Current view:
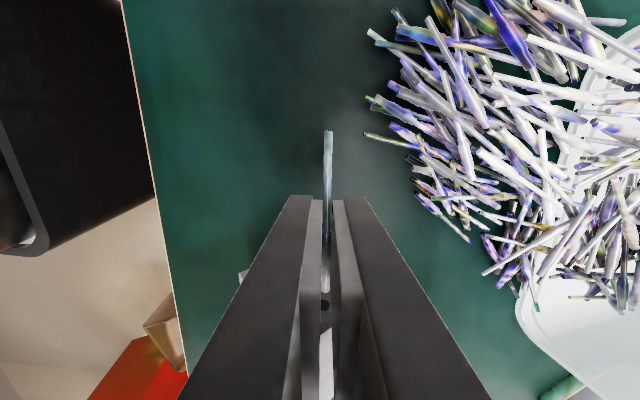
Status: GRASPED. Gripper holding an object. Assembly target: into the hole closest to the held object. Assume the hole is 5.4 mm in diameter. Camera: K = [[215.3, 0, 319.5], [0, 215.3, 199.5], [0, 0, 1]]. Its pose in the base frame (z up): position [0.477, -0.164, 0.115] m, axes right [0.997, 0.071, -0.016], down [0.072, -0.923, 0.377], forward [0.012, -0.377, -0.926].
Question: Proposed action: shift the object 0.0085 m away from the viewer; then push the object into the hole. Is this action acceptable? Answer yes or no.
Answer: No. Swing the object's tail end 4° toward the viewer, pivoting on its leading end. Then make that move, and slide it straight in.
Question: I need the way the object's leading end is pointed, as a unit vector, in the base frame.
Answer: [0.06, -1.00, 0.08]
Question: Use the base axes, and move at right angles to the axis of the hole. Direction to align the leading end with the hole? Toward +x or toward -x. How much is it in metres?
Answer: 0.0000 m
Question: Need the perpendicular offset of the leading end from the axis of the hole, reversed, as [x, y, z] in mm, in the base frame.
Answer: [0.0, 0.0, -8.5]
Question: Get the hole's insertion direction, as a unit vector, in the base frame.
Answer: [0.05, -1.00, 0.00]
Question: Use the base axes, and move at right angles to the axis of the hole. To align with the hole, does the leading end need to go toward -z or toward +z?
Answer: -z
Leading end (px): (325, 290)
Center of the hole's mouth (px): (323, 305)
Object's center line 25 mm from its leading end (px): (326, 221)
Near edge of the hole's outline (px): (323, 310)
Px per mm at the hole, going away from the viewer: 2.1
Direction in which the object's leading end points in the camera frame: [-0.01, 0.95, 0.31]
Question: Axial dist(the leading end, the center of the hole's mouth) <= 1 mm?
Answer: No
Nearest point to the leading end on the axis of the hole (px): (324, 272)
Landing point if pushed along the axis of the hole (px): (323, 324)
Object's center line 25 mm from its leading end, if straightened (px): (328, 224)
